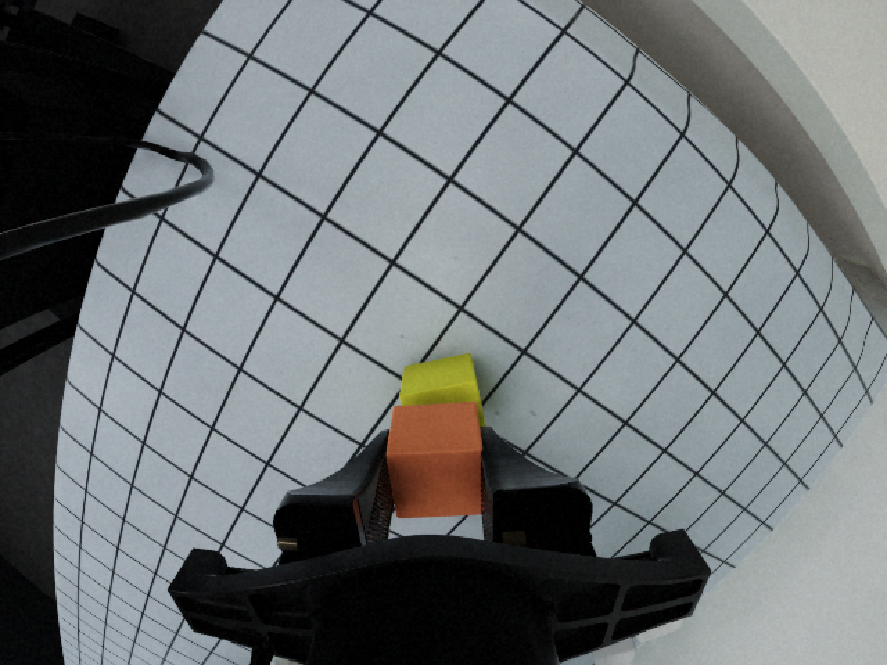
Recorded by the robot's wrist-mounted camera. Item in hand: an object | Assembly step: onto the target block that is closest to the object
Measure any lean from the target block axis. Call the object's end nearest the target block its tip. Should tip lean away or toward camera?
away
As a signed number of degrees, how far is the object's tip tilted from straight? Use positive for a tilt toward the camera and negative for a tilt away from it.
+5°
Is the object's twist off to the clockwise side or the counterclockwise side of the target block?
clockwise
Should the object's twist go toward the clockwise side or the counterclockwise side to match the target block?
counterclockwise
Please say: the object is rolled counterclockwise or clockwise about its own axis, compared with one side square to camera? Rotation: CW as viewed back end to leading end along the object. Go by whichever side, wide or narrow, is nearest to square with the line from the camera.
counterclockwise
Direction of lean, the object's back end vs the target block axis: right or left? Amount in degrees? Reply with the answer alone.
0°
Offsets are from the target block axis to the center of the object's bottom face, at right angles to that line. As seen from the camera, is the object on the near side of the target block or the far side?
far
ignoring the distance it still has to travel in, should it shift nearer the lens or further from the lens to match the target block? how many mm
nearer the lens, 3.5 mm
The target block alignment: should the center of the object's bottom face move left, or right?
right
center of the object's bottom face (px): (437, 435)
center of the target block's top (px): (445, 423)
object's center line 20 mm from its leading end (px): (437, 465)
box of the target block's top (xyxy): [397, 380, 490, 461]
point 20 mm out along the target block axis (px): (446, 448)
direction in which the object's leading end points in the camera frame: [-0.01, -0.39, 0.92]
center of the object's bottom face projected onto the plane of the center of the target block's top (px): (437, 430)
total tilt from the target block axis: 5°
